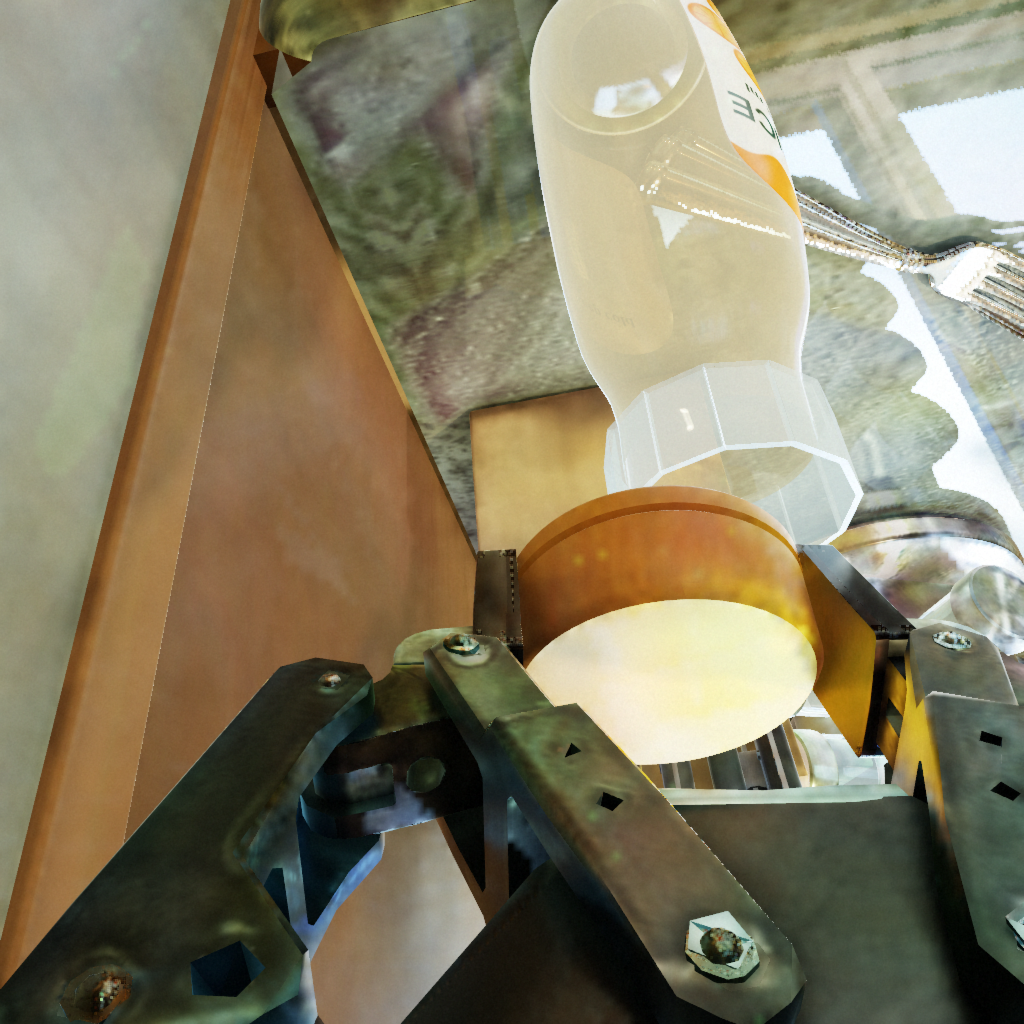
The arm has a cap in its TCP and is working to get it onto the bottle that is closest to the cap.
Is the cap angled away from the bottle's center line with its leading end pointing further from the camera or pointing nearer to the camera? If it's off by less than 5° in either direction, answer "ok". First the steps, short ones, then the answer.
If it were straight, the cap would be seen about 60° from end-on
It's seen about 50° from end-on
Its back end leans 60 - 50 = 10° nearer to the camera, so its leading end points further from the camera
So: Further
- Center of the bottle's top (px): (736, 521)
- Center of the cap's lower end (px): (650, 584)
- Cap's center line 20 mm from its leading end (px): (665, 672)
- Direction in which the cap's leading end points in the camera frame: [-0.02, -0.70, 0.72]
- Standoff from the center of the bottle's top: 12.4 mm
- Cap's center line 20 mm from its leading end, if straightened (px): (668, 682)
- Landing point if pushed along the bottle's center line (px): (640, 530)
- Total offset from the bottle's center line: 18.7 mm
